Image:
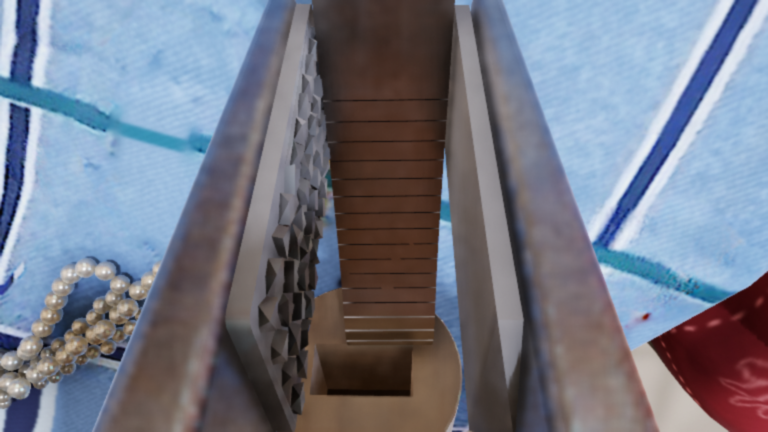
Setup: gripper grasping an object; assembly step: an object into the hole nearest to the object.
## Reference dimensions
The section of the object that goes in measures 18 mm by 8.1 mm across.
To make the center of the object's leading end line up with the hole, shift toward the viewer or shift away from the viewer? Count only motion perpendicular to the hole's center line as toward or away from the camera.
toward
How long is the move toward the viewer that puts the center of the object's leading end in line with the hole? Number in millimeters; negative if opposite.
6
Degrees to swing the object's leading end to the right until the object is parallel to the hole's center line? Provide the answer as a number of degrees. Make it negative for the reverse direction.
1
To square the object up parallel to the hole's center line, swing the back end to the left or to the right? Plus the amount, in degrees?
left, 1°
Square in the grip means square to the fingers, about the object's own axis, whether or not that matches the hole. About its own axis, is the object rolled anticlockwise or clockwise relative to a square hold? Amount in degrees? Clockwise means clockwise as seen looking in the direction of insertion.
anticlockwise, 1°
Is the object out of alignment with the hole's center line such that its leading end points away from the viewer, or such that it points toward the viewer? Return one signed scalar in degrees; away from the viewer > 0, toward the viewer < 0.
-13
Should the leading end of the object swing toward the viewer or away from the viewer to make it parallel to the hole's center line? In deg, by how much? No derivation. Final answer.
away, 13°
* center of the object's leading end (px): (390, 340)
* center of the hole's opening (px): (362, 369)
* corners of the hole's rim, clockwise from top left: (315, 343), (412, 344), (413, 396), (309, 394)
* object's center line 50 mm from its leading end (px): (386, 140)
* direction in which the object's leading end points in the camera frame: [0.02, 0.78, 0.63]
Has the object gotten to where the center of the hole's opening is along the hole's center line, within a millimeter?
yes
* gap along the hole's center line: 0 mm
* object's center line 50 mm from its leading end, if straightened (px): (386, 190)
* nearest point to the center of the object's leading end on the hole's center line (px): (362, 369)
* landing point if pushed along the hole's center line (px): (390, 340)
